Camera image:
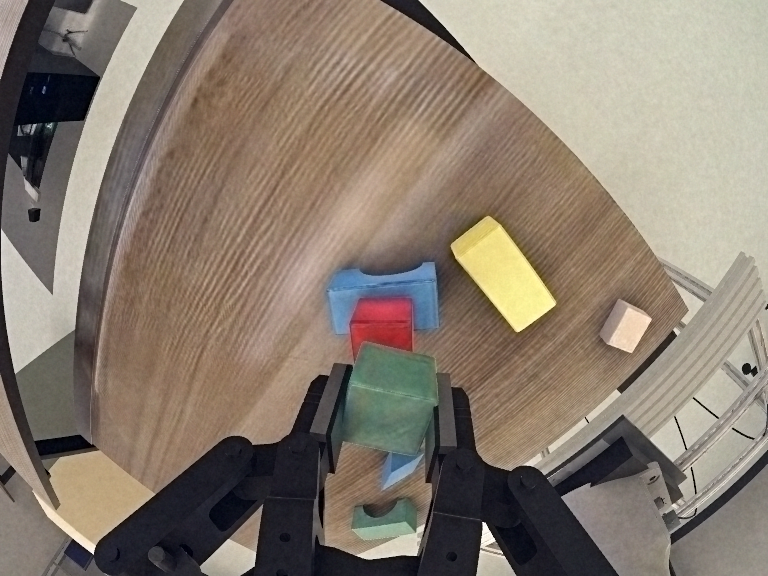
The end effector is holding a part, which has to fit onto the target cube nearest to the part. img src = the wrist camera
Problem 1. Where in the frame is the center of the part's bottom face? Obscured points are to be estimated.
(391,377)
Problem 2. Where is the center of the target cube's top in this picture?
(381,349)
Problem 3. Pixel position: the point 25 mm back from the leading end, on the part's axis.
(386,417)
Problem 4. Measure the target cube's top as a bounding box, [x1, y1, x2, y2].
[348, 323, 412, 373]
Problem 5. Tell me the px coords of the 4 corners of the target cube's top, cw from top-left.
(348,323), (412,323), (412,373), (353,373)
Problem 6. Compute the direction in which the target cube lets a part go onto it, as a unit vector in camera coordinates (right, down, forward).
[0.08, -0.38, 0.92]
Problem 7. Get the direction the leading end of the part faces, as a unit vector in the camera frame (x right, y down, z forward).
[0.09, -0.35, 0.93]
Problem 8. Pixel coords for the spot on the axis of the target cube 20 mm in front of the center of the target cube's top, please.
(377,374)
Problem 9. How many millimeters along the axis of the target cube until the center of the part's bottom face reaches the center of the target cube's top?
23.2 mm
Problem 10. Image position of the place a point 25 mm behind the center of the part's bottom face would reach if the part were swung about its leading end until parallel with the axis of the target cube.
(387,418)
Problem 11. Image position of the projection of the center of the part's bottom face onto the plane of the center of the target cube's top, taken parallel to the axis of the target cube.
(394,347)
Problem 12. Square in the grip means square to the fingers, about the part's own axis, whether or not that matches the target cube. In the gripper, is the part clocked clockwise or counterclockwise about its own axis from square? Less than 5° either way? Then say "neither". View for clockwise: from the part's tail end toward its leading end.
Clockwise
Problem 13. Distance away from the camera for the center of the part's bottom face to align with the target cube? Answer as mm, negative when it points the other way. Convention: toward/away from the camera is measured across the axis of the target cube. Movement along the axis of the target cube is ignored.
2.2
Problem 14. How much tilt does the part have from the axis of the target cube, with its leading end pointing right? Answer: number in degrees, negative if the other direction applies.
1
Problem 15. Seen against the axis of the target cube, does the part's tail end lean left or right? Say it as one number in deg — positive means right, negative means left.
-1
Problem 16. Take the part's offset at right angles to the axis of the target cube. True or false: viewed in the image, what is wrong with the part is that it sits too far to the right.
True
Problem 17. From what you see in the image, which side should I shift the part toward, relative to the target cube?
The left
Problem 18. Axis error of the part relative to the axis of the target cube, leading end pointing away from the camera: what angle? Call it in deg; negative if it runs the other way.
1
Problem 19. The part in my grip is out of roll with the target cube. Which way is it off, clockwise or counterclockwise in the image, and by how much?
Clockwise, by 15°.
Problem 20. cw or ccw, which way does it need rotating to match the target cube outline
ccw
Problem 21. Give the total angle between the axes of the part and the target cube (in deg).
2°
